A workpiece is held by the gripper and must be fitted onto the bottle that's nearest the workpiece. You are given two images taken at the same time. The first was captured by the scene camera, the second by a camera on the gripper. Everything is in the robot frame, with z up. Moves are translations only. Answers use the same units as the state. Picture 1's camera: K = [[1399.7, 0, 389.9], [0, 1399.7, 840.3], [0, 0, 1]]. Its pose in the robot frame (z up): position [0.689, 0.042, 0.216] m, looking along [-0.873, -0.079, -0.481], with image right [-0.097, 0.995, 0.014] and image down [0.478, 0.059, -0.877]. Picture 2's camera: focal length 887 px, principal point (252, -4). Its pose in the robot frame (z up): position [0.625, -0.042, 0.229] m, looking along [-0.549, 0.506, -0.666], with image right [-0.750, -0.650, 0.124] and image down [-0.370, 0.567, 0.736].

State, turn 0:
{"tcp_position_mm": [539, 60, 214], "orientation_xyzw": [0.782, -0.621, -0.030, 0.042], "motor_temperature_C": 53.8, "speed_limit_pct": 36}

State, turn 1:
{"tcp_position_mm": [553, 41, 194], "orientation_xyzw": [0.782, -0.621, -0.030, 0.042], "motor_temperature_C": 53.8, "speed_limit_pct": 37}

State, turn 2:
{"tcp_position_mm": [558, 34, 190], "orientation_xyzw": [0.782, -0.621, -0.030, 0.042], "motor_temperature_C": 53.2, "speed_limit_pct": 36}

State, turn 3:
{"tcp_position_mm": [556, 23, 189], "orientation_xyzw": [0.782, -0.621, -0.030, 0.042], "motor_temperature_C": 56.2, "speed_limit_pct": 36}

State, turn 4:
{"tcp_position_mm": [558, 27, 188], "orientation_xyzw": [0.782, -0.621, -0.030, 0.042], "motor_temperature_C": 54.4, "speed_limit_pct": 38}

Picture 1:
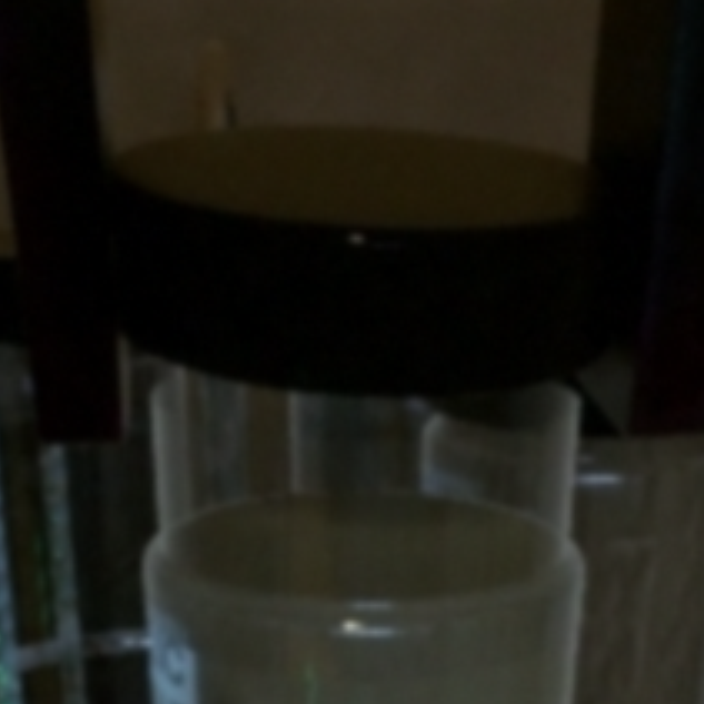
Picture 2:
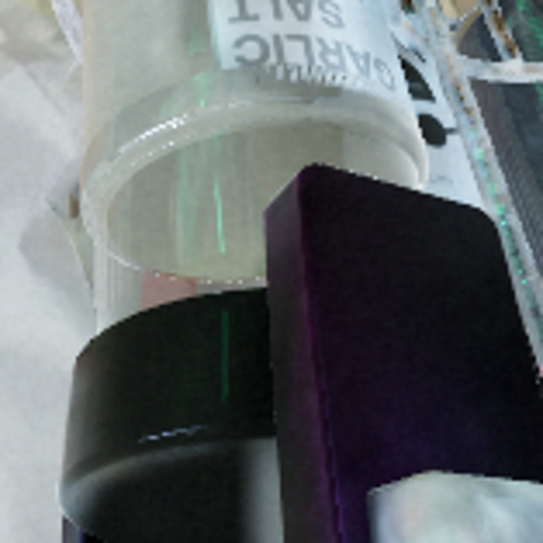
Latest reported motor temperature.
54.4 C
